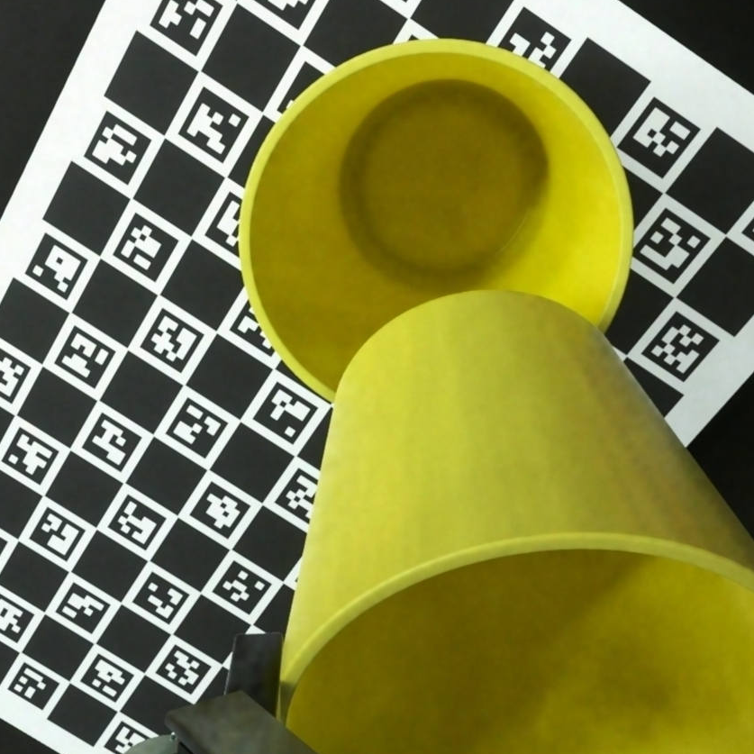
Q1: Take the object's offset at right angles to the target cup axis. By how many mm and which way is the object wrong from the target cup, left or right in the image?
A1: 12 mm right
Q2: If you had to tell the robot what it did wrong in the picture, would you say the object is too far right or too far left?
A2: I'd say it's too far right.
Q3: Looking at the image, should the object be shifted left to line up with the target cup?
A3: Yes
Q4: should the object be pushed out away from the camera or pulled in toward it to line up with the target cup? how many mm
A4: pulled in toward the camera, 30 mm
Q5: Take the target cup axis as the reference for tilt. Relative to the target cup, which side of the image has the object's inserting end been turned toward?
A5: Left
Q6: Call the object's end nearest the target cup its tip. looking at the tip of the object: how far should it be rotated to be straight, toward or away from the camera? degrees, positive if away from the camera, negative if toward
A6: +14.0°
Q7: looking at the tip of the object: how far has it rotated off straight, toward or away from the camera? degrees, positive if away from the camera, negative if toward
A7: -14.0°
